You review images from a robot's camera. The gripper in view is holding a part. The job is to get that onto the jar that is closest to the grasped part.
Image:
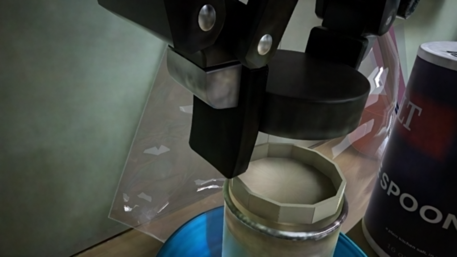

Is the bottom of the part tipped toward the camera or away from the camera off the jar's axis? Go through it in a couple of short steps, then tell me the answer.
If it were straight, the part would be seen about 69° from end-on
It's seen about 66° from end-on
Its rear end leans 69 - 66 = 3° toward the camera, so its bottom points away from the camera
Answer: away
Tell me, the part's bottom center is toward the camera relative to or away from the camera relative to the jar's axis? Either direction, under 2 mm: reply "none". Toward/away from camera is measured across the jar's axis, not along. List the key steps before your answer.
Bottom at [286, 102], jar at [287, 169]
Gap along the axis ≈ 27.2 mm
Pushed straight on, it lands at [277, 166]
Its miss has a component of 1.4 px away from the camera
Scale that way ≈ 1.39 px/mm
Offset = 1.4 / 1.39 = 1.0 mm
Answer: none
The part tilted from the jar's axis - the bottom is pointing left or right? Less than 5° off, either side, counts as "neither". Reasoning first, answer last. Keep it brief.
Bottom at [286, 102]
10 mm back along its center line: [292, 76]
If it were straight, that would be at [290, 75]
The difference has a component of 1.7 px right
At about 2.98 px/mm, that's 1.7 / 2.98 = 0.6 mm
Its rear end leans asin(0.6 / 10) = 3° that way, so its bottom points left
Answer: neither
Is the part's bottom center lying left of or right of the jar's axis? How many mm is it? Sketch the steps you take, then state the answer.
Bottom at [286, 102], jar at [287, 169]
Gap along the axis ≈ 27.2 mm
Pushed straight on, it lands at [277, 166]
Its miss has a component of 9.7 px left
Scale that way ≈ 2.59 px/mm
Offset = 9.7 / 2.59 = 3.7 mm
Answer: 3.7 mm left
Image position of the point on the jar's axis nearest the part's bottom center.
[297, 105]
